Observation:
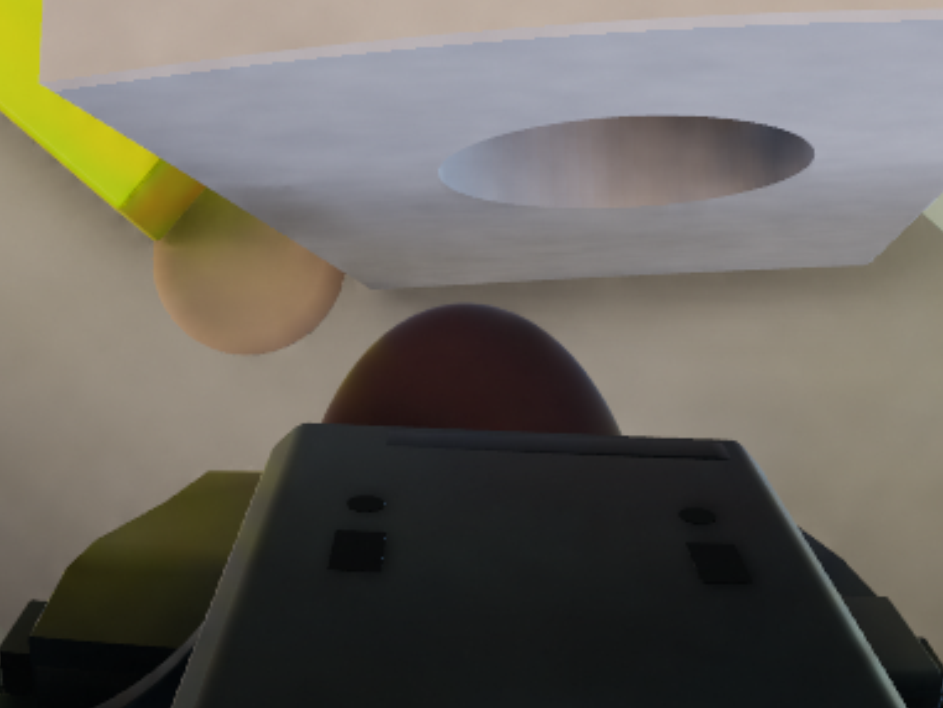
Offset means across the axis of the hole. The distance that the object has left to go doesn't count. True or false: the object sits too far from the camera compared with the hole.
True

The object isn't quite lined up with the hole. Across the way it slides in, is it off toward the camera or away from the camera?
away

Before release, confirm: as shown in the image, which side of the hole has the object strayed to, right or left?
Left

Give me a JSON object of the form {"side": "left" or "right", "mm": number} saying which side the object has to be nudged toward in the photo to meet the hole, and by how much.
{"side": "right", "mm": 19}

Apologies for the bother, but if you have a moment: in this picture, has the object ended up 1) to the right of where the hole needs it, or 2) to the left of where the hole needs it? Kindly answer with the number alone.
2

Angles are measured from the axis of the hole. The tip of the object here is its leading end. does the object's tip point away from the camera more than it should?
yes
